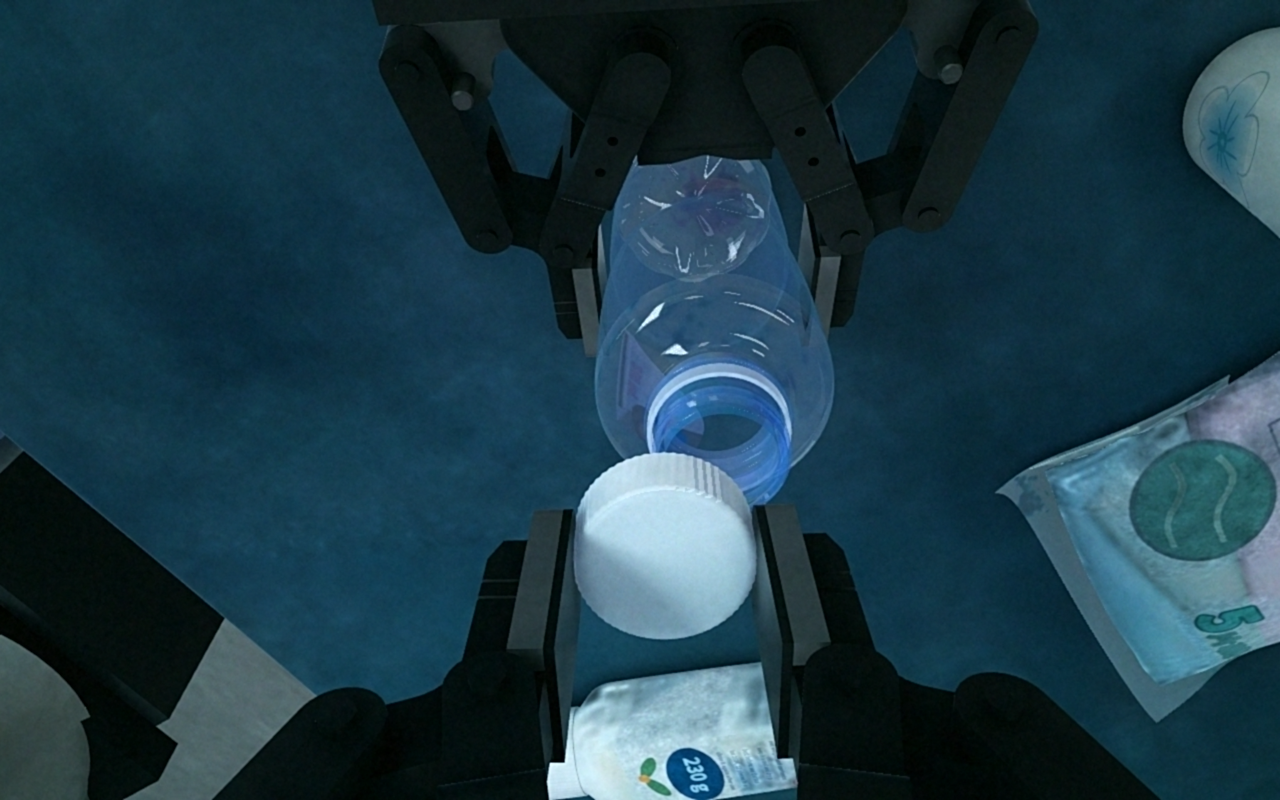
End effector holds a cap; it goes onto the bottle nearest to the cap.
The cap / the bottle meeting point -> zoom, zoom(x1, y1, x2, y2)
zoom(430, 210, 900, 680)
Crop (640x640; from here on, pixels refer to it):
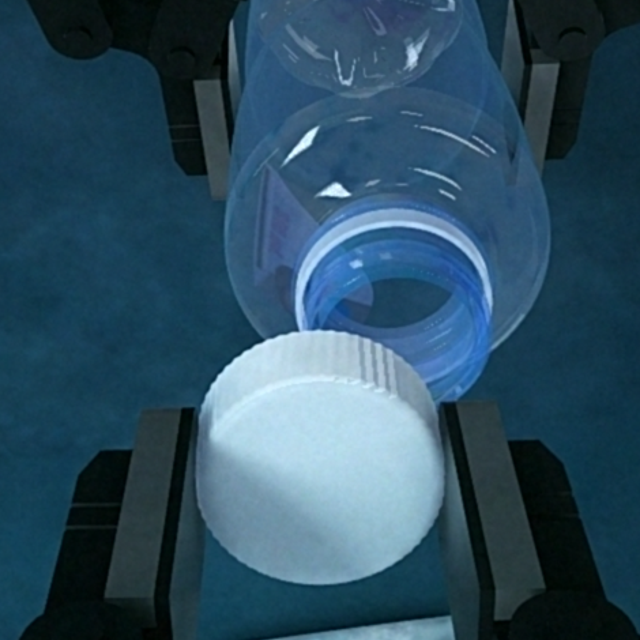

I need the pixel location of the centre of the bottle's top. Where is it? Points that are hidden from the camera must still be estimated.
x=398, y=346

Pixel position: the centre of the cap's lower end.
x=318, y=435

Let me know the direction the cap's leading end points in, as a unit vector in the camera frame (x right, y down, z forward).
[0.00, -0.43, 0.90]

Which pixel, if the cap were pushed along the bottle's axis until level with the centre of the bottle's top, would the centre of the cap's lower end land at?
x=315, y=315

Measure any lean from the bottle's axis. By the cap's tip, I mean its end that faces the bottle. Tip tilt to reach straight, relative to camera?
4° toward the camera.

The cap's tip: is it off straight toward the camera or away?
Away, by 4°.

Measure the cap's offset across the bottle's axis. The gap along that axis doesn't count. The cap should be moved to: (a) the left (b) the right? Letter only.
b

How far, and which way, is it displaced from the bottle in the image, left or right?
12.1 mm left

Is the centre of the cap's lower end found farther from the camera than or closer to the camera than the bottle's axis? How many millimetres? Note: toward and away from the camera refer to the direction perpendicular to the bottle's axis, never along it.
closer, 6.6 mm

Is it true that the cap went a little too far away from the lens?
No

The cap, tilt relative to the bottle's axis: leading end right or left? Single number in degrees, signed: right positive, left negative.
-1
